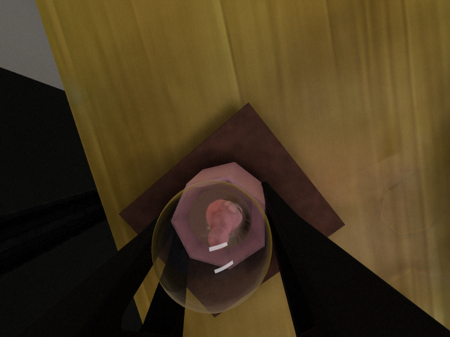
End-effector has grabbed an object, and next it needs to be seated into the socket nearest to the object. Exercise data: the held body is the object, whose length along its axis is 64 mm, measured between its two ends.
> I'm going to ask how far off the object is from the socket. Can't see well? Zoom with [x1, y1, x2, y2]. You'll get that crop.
[140, 100, 370, 330]
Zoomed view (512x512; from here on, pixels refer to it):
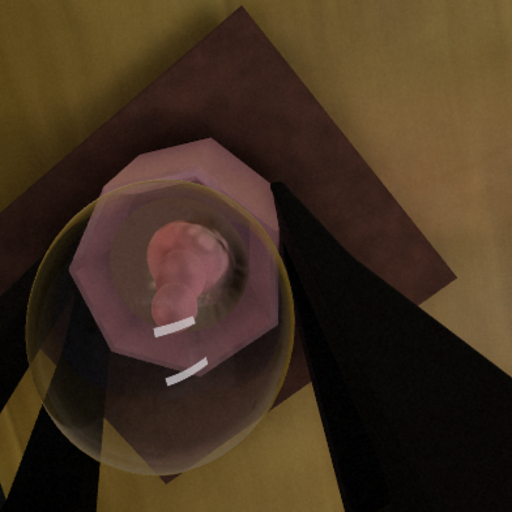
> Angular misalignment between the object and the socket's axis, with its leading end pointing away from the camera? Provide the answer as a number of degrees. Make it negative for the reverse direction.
0.0
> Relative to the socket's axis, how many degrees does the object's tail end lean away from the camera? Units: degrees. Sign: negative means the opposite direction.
0.0
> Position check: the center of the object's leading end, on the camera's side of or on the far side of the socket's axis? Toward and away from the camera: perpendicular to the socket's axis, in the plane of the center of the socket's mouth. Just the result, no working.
camera's side
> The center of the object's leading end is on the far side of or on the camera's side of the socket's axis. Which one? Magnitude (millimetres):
camera's side, 2.4 mm
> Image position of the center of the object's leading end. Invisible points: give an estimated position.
(193,218)
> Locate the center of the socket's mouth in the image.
(190,223)
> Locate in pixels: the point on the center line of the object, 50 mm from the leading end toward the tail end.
(157,318)
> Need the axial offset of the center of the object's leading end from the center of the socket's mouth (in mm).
2.4 mm
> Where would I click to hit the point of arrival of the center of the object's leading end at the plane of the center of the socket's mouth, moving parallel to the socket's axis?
(193,216)
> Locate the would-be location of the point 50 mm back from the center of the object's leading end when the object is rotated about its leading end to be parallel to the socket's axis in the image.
(188,321)
